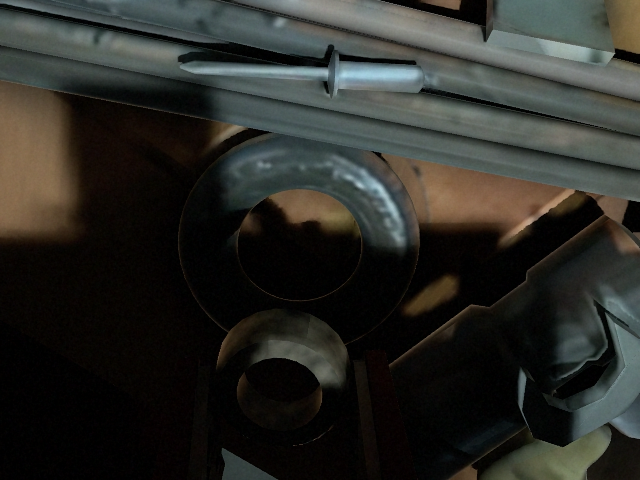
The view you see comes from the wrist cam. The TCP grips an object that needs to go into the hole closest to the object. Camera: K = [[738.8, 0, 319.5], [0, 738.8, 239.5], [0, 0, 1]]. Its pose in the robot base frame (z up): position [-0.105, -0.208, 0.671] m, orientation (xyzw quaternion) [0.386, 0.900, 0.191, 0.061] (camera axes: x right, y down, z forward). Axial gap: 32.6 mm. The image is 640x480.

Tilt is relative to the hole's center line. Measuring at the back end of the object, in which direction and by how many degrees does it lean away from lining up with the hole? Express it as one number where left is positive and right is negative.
+5°

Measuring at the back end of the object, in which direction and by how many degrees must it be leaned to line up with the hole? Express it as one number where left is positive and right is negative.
-5°

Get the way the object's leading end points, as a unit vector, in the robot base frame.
[-0.05, 0.07, -1.00]

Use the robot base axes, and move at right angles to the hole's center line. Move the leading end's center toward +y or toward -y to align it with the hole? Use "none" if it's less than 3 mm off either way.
none

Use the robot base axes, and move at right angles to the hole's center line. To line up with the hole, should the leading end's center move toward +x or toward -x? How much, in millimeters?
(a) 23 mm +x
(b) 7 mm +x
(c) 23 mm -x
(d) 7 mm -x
d

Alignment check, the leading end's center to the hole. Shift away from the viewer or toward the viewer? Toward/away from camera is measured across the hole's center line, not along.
Toward

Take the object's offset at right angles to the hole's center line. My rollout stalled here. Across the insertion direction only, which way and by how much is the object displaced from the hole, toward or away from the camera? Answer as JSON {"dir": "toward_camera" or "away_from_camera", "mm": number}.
{"dir": "away_from_camera", "mm": 6}

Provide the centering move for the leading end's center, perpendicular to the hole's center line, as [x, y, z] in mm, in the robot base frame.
[-6.8, -2.1, 0.0]

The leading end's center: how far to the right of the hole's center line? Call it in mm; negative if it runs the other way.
-3

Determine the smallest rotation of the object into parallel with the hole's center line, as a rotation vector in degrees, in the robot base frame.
[-4, -3, 0]
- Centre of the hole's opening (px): [299, 256]
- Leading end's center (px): [284, 367]
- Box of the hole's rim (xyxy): [220, 181, 378, 325]
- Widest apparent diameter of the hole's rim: 158 px
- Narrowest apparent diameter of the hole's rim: 143 px
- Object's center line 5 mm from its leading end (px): [281, 383]
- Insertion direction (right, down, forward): [-0.04, -0.39, 0.92]
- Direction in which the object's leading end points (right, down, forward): [0.05, -0.37, 0.93]
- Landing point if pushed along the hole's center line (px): [285, 283]
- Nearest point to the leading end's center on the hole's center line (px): [302, 335]
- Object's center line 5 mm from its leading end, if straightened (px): [283, 384]
